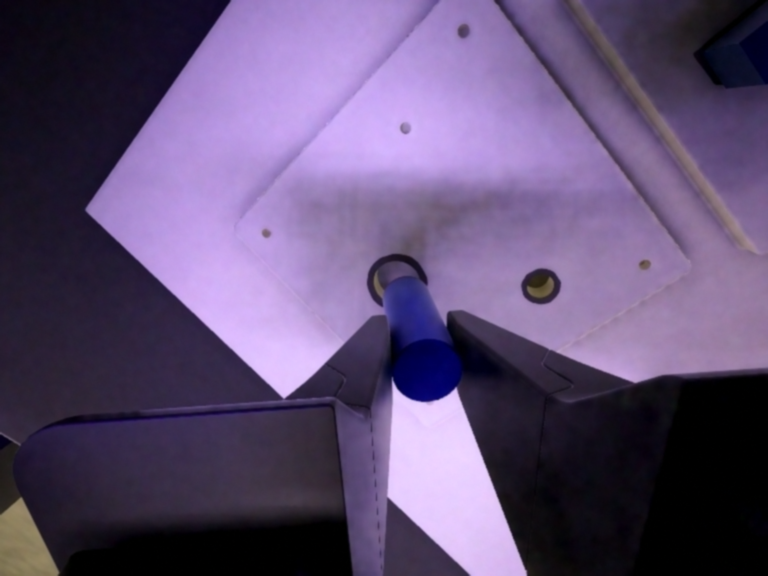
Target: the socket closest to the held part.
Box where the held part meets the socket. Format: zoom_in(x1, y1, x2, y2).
zoom_in(300, 250, 490, 440)
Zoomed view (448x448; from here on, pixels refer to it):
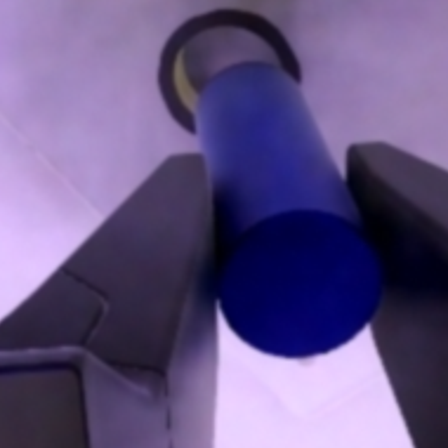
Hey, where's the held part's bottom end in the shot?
(250, 113)
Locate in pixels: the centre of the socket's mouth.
(228, 79)
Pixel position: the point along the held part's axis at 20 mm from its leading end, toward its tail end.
(266, 167)
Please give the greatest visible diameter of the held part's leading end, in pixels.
112
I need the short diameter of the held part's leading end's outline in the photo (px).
105
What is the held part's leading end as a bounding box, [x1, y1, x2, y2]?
[194, 60, 306, 165]
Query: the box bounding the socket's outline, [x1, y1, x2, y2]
[172, 26, 284, 131]
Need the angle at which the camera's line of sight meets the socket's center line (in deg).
23
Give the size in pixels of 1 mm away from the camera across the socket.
6.1
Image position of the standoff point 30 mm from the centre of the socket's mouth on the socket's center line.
(194, 167)
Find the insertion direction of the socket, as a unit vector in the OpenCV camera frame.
[0.17, -0.37, 0.91]
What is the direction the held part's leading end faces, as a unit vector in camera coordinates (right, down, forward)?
[-0.05, -0.31, 0.95]
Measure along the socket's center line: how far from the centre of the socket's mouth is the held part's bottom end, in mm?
9.9 mm
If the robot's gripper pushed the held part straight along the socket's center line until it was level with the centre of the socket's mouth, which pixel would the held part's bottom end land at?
(258, 88)
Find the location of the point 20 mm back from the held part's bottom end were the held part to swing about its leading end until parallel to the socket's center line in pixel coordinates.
(231, 177)
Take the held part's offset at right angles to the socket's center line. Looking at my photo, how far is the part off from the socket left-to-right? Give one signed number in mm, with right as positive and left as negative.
+4.7 mm
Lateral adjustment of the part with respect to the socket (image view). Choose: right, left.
Left
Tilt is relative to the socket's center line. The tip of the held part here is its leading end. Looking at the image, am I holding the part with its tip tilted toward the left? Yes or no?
Yes
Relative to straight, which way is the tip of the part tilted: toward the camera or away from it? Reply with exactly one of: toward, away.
away
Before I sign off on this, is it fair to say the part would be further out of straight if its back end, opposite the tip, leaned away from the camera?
No
